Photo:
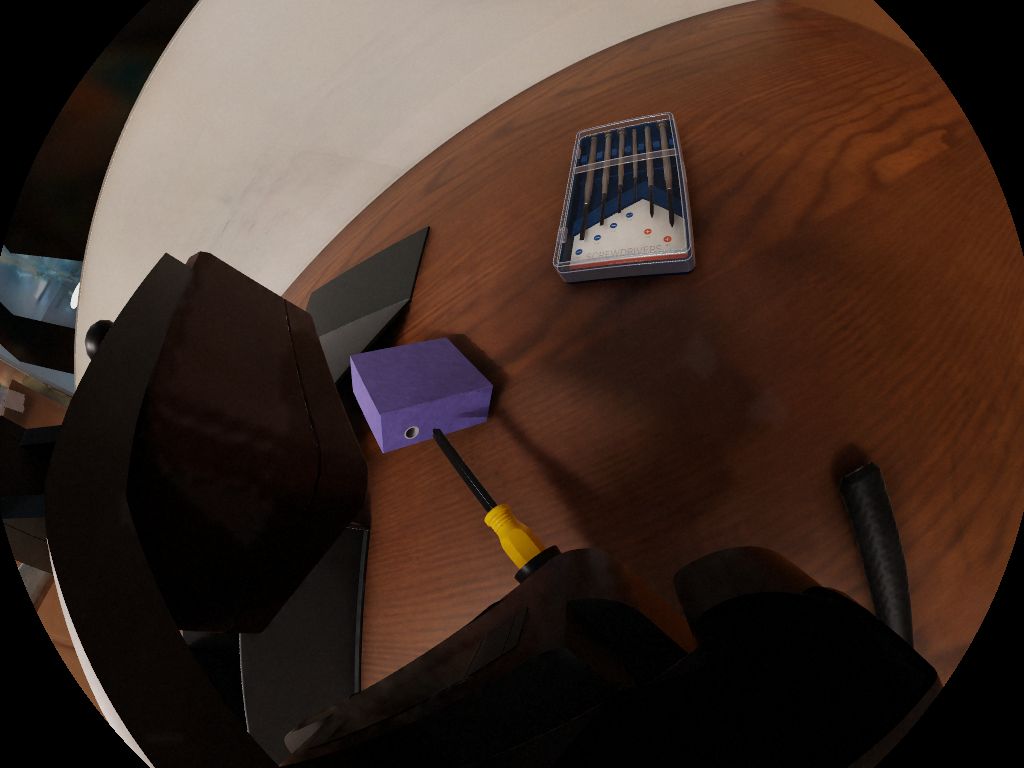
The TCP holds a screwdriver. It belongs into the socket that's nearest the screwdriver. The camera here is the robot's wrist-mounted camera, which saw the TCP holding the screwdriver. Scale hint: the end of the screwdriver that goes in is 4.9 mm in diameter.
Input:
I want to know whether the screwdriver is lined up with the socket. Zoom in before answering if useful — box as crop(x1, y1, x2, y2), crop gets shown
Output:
crop(370, 350, 490, 470)
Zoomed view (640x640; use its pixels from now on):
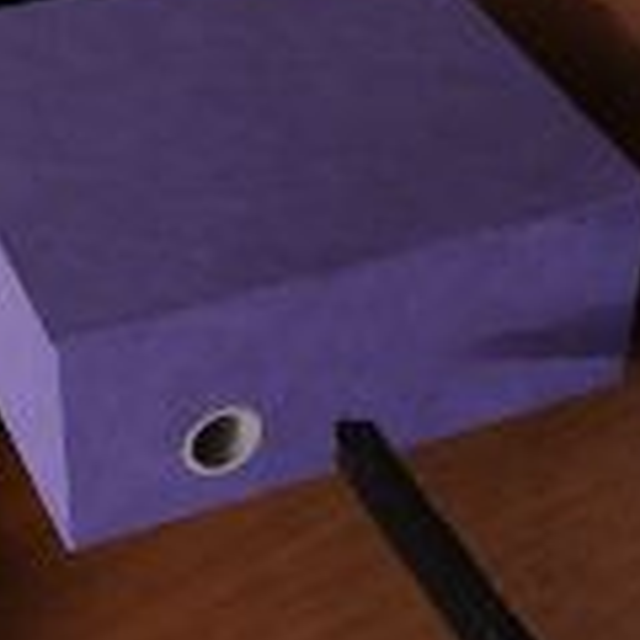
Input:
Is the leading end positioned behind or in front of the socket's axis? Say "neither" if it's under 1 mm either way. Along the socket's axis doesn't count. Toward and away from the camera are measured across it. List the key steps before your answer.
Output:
Leading end at (340, 423), socket at (222, 441)
Gap along the axis ≈ 8.7 mm
Pushed straight in, it lands at (295, 357)
Its miss has a component of 30.2 px toward the viewer
Scale that way ≈ 8.02 px/mm
Offset = 30.2 / 8.02 = 3.8 mm
Answer: In front
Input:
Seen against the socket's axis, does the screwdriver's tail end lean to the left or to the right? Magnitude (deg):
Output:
1° right
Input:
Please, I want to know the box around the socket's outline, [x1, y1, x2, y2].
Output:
[191, 414, 254, 467]
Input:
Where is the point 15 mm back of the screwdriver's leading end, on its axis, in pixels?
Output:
(431, 550)
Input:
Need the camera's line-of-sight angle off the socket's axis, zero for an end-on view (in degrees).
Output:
48
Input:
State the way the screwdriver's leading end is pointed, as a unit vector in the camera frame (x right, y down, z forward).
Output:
[-0.59, -0.57, 0.58]
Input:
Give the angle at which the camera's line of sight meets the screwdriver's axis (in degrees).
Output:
52
